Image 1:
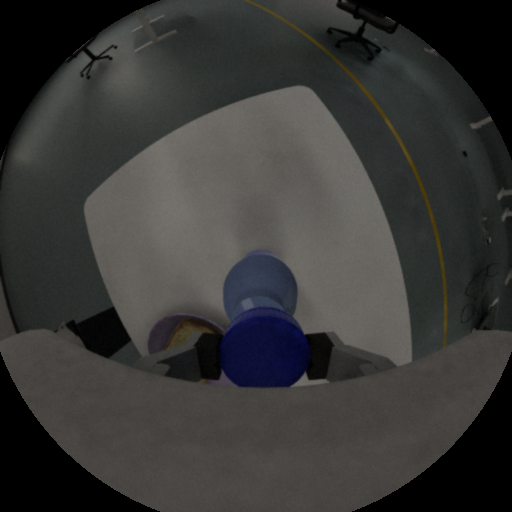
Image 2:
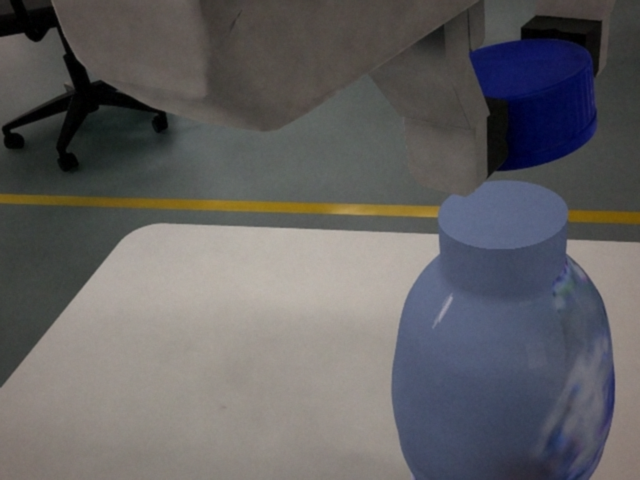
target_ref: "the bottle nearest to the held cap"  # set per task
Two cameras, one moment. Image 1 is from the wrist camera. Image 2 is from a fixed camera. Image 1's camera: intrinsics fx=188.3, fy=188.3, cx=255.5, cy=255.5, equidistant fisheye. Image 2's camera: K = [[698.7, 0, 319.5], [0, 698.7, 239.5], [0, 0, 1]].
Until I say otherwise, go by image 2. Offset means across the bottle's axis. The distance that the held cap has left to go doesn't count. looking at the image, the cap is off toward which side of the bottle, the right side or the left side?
the right side

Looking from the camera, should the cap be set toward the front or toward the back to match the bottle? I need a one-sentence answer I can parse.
It should be set toward the front.

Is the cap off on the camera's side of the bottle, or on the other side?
the other side

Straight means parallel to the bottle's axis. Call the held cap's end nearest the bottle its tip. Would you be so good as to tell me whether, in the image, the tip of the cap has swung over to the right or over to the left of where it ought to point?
It has swung 7° over to the right.

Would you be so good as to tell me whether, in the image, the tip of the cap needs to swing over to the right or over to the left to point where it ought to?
It needs to swing 7° over to the left.

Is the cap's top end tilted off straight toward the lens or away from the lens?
Away from the lens, 3 degrees.

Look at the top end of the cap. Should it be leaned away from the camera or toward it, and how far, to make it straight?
Toward the camera, 3 degrees

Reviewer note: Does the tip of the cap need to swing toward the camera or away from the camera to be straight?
The tip needs to swing 3° away from the camera.
